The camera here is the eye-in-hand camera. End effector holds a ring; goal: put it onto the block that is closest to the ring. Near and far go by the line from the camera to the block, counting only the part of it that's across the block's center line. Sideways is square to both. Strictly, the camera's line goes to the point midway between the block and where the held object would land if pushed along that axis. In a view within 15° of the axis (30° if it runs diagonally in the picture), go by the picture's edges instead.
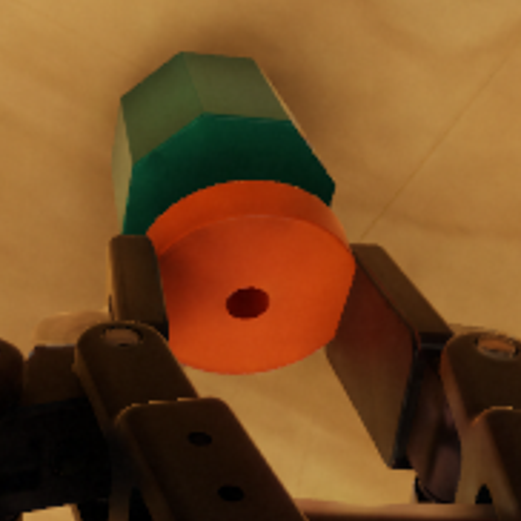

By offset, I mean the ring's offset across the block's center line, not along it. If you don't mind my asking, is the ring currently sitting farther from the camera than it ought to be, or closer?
farther

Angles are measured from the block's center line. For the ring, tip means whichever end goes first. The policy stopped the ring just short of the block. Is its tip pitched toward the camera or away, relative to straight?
Its tip is pitched toward the camera.

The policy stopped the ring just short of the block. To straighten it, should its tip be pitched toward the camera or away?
Its tip should be pitched away from the camera.

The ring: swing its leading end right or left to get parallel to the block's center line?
Left

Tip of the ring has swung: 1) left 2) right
2
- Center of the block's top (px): (226, 214)
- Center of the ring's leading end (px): (239, 263)
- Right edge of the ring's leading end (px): (345, 234)
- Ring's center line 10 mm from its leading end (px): (247, 302)
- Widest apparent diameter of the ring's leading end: 215 px
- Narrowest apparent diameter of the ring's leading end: 158 px
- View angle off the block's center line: 28 degrees
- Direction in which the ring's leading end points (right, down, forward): [0.02, -0.66, 0.75]
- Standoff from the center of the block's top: 1.0 cm
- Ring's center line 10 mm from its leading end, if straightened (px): (249, 292)
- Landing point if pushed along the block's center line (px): (230, 236)
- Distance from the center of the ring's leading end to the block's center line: 0.5 cm
